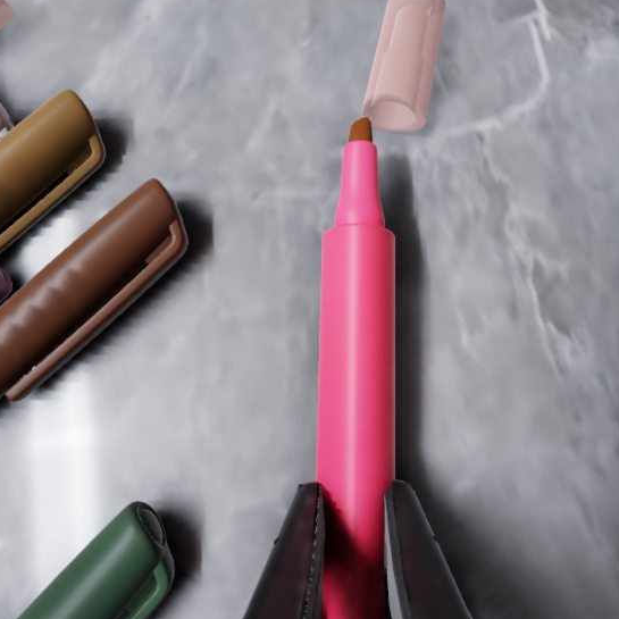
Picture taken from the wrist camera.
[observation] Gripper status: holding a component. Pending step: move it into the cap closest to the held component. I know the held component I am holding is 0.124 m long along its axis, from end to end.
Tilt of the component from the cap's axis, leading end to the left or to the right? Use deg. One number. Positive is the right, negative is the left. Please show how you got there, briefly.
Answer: Leading end at (362, 116)
50 mm back along its center line: (359, 347)
If it were straight, that would be at (312, 340)
The difference has a component of 48.2 px to the right
At about 5.08 px/mm, that's 48.2 / 5.08 = 9.5 mm
Its tail end leans asin(9.5 / 50) = 11° that way, so its leading end points to the left
=> -11

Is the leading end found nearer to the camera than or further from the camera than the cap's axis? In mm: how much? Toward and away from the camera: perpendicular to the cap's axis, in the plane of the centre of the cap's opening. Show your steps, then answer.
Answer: Leading end at (362, 116), cap at (391, 115)
Gap along the axis ≈ 7.6 mm
Pushed straight in, it lands at (369, 86)
Its miss has a component of 23.2 px nearer to the camera
Scale that way ≈ 2.58 px/mm
Offset = 23.2 / 2.58 = 9.0 mm
=> 9.0 mm nearer

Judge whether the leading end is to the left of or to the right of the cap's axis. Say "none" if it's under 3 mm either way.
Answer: left

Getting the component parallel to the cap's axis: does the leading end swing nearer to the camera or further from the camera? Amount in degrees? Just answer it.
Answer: 4 degrees further

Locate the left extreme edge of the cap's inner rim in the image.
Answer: (370, 110)

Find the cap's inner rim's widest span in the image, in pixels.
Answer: 44

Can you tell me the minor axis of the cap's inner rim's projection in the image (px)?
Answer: 25

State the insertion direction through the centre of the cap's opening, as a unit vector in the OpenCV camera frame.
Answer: [0.20, -0.95, 0.26]

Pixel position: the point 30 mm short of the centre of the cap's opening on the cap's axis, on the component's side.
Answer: (367, 231)

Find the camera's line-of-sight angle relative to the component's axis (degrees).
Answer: 62

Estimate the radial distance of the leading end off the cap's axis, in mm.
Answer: 11.1
